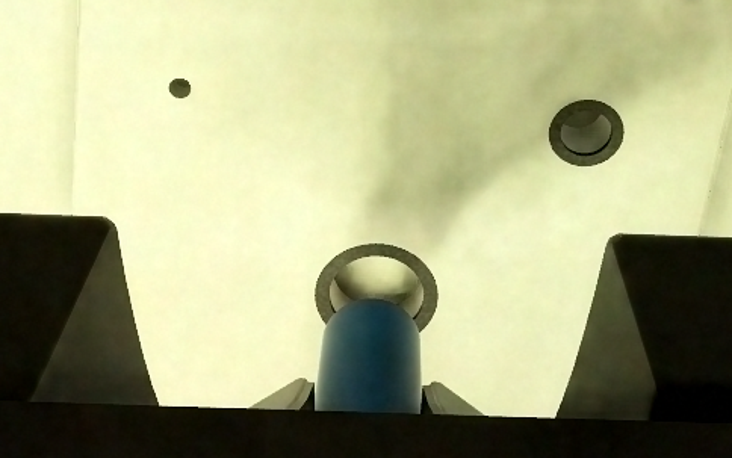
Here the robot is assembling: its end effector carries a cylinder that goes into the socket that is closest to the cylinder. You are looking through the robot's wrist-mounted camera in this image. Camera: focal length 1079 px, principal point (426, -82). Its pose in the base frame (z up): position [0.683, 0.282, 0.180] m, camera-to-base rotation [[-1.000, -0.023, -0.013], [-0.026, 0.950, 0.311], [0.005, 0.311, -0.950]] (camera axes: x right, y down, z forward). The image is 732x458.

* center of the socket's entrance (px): (376, 296)
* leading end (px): (371, 341)
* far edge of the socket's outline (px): (374, 335)
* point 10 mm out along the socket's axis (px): (374, 333)
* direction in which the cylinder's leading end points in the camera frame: [-0.02, -0.18, 0.98]
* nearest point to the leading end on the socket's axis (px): (372, 369)
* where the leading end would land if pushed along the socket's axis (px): (376, 270)
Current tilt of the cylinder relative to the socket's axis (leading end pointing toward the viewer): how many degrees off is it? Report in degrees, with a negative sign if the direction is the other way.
-8
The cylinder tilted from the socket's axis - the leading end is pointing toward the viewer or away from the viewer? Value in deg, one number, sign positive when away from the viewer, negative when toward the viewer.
8
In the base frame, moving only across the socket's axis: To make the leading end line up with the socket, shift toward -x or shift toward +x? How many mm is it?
-x, 0.2 mm
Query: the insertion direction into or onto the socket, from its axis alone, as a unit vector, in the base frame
[0.00, 0.00, -1.00]
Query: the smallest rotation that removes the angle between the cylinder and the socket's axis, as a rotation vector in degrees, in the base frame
[-8, 1, 0]
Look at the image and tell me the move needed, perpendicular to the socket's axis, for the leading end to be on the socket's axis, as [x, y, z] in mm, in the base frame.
[-0.2, 5.5, 0.0]
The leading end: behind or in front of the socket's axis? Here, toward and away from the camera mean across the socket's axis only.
in front
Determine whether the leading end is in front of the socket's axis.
yes
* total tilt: 8 deg
